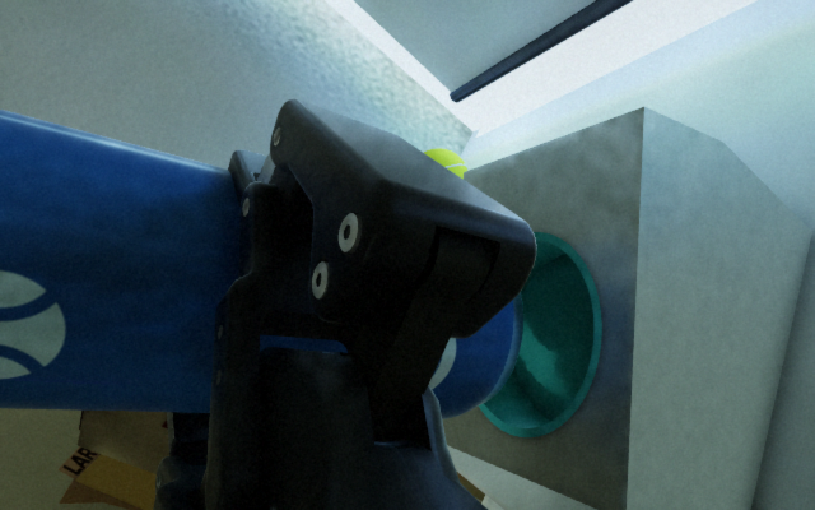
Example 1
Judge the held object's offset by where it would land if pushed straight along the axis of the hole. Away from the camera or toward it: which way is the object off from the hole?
away

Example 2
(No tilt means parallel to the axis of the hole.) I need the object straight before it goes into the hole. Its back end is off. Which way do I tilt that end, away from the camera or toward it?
Away from the camera.

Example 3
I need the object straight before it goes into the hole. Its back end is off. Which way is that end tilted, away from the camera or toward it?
Toward the camera.

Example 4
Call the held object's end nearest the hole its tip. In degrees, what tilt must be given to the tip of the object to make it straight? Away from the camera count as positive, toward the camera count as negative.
-3.0°
